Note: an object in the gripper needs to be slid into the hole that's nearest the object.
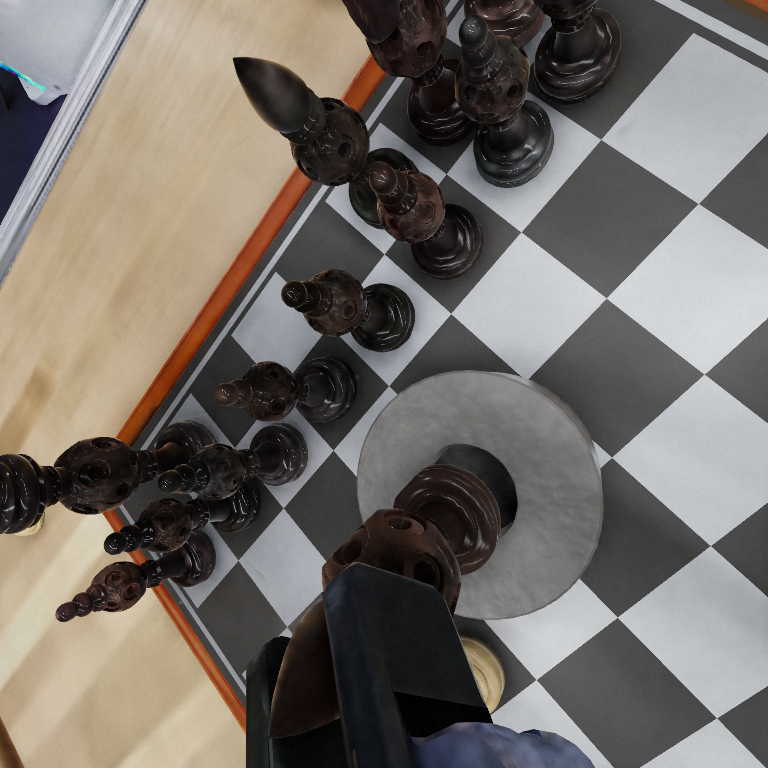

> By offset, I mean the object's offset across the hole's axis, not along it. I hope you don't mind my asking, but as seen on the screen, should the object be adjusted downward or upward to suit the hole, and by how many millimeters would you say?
Upward, 4.3 mm
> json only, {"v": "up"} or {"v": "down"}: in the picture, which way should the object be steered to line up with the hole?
{"v": "up"}
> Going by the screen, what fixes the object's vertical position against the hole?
Bring it higher
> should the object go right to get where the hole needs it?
yes
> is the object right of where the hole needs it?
no
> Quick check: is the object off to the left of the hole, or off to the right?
It's off to the left.
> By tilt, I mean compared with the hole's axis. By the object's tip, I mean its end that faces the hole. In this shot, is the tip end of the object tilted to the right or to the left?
It's tilted to the left.
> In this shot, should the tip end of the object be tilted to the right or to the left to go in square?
It should be tilted to the right.
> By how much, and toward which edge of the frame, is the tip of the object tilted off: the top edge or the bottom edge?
1.8° toward the top edge
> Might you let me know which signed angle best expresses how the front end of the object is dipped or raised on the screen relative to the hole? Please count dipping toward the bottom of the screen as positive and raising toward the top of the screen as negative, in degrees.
-1.8°
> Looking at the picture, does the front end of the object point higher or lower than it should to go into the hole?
higher
